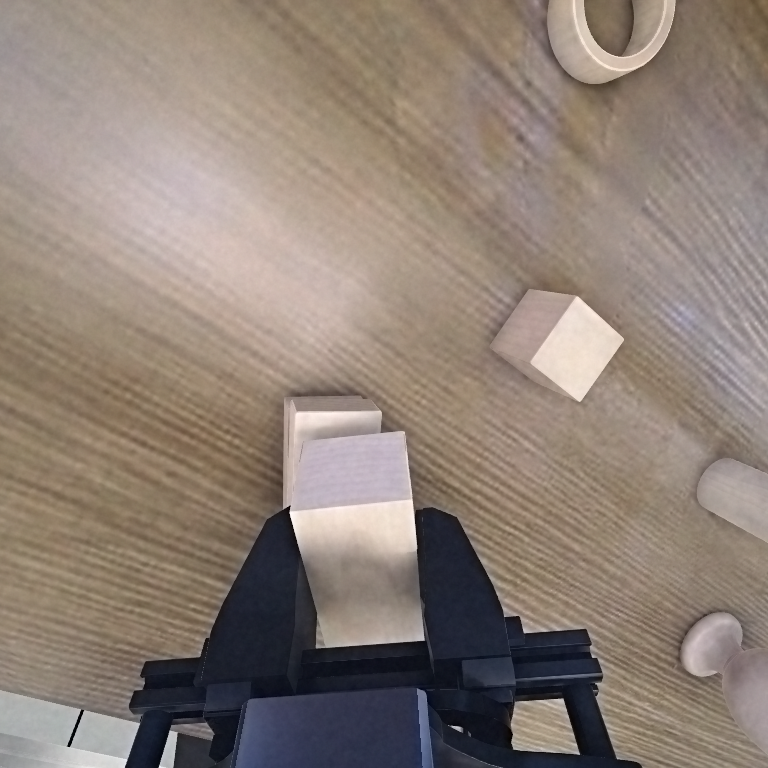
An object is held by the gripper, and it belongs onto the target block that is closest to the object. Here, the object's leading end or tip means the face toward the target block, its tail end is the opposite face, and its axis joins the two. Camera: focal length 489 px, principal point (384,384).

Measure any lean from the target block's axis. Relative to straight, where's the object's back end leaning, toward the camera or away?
It's leaning away from the camera.
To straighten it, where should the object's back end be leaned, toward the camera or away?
It should be leaned toward the camera.
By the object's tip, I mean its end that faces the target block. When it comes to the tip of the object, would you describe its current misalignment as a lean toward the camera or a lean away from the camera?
Toward
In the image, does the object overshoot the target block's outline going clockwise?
No.
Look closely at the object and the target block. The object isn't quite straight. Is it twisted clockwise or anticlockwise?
anticlockwise
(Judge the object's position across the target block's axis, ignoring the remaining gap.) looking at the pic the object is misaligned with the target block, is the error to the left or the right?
to the right
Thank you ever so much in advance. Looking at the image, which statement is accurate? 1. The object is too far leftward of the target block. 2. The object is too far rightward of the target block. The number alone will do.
2
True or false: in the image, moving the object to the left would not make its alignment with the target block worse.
True
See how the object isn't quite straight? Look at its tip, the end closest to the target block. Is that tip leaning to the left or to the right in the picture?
Right
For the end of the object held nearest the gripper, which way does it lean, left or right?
left
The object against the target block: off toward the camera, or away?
away
